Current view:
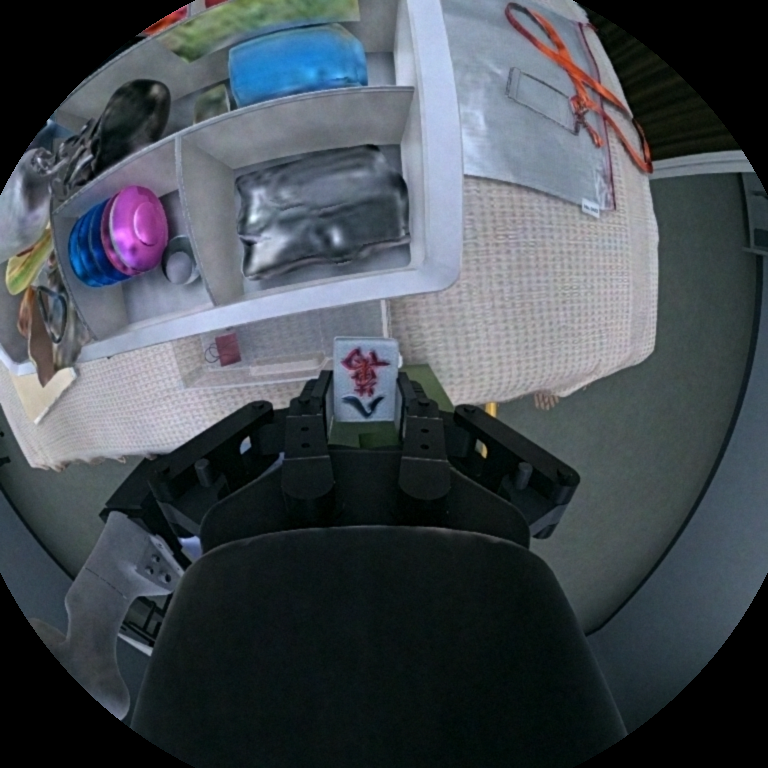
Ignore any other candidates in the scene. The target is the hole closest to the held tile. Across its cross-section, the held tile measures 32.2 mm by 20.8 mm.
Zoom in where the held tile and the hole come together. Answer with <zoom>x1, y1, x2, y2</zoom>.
<zoom>230, 250, 490, 510</zoom>
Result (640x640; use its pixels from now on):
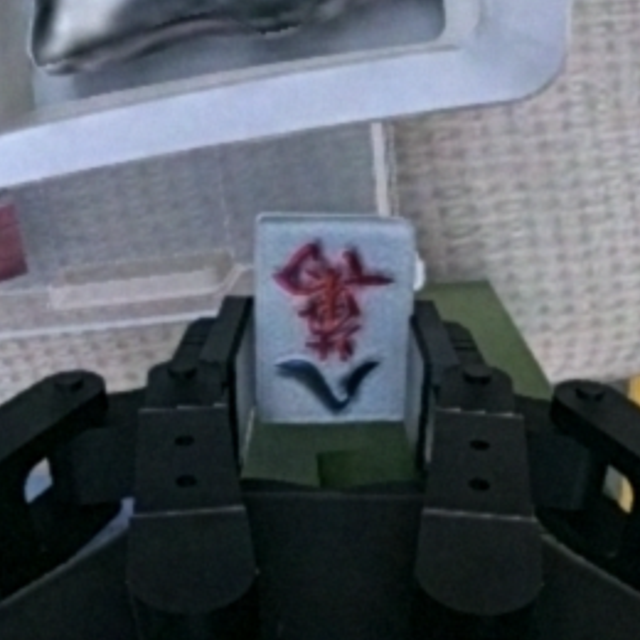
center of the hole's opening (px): [380, 469]
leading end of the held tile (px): [328, 409]
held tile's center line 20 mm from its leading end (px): [329, 320]
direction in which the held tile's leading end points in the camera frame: [-0.03, 0.98, 0.19]
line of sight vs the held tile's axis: 73°
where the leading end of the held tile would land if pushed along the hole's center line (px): [339, 497]
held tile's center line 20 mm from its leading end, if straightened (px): [318, 325]

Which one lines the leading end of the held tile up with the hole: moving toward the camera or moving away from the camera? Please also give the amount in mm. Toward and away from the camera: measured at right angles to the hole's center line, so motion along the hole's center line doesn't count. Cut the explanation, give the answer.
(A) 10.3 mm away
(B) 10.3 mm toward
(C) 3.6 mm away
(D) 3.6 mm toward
A

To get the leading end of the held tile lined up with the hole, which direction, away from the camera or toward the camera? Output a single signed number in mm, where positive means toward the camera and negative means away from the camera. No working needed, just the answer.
-10.3

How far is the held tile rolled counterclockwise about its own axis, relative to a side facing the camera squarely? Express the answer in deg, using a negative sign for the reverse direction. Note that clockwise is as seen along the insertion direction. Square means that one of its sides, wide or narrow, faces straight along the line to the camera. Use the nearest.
+7

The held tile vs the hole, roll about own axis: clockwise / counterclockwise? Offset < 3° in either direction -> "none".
counterclockwise

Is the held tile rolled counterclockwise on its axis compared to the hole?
yes

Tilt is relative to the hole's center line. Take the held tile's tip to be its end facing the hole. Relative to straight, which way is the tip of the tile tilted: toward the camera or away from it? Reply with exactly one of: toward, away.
toward

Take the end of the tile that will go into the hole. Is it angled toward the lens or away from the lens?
Toward the lens
